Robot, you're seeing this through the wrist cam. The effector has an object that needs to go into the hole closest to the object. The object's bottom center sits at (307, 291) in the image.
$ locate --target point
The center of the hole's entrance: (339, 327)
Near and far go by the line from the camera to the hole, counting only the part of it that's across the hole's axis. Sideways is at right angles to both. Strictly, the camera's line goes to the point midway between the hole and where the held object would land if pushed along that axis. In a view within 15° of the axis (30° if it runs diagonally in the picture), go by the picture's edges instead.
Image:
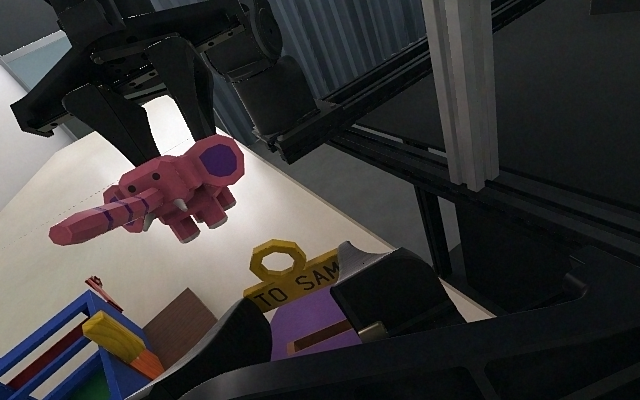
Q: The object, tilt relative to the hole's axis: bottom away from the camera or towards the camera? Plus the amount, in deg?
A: Away, 1 deg
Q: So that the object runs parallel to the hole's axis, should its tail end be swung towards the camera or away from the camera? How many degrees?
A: Away, 1 deg
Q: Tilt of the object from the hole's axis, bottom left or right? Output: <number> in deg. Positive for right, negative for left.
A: 7
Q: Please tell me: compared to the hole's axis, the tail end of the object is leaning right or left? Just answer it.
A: Left
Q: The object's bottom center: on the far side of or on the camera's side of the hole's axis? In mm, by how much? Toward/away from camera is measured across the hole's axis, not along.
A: Far side, 6 mm
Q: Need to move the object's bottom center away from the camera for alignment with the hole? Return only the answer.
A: No
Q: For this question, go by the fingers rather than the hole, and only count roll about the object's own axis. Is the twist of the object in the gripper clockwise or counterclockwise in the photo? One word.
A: clockwise
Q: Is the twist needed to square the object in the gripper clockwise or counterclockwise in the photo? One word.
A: counterclockwise
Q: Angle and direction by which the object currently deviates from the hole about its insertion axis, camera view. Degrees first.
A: 6° clockwise
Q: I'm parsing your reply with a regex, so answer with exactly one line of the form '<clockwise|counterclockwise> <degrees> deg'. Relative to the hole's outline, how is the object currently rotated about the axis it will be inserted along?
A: clockwise 6 deg
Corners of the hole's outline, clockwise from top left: (293, 341), (384, 302), (388, 312), (294, 352)
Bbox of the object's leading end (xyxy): [263, 268, 354, 314]
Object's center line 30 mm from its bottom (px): (272, 256)
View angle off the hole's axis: 36 deg
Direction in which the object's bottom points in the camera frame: [0.47, 0.67, 0.57]
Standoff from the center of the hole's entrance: 28 mm
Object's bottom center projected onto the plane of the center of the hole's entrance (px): (328, 323)
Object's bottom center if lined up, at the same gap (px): (318, 295)
